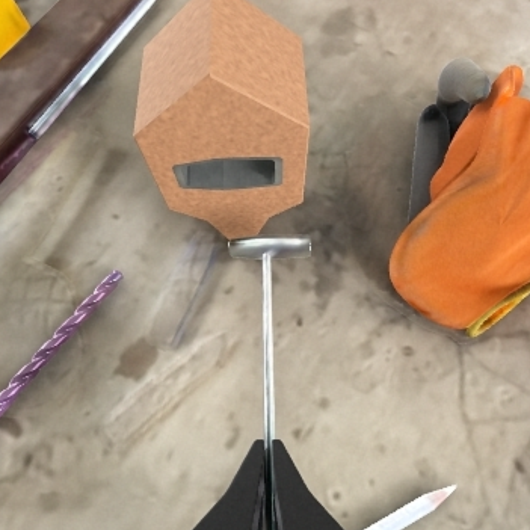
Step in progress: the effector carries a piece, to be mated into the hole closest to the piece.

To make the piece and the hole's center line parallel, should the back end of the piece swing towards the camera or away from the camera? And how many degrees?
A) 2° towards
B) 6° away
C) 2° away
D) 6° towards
B

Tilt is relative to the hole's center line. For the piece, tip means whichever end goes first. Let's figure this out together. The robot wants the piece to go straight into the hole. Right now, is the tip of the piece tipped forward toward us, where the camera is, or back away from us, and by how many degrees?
Back away from us, 6 degrees.

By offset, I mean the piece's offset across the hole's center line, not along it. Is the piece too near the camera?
No

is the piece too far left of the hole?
no

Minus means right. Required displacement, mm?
18.4 mm

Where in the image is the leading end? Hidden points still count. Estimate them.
(269, 237)

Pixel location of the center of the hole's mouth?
(229, 174)

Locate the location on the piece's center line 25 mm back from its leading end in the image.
(271, 281)

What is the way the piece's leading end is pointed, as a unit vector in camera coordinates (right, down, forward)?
[-0.02, -0.92, 0.38]

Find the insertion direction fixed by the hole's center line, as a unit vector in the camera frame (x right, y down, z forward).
[-0.03, -0.96, 0.28]

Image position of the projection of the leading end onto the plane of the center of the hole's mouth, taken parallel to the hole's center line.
(268, 196)
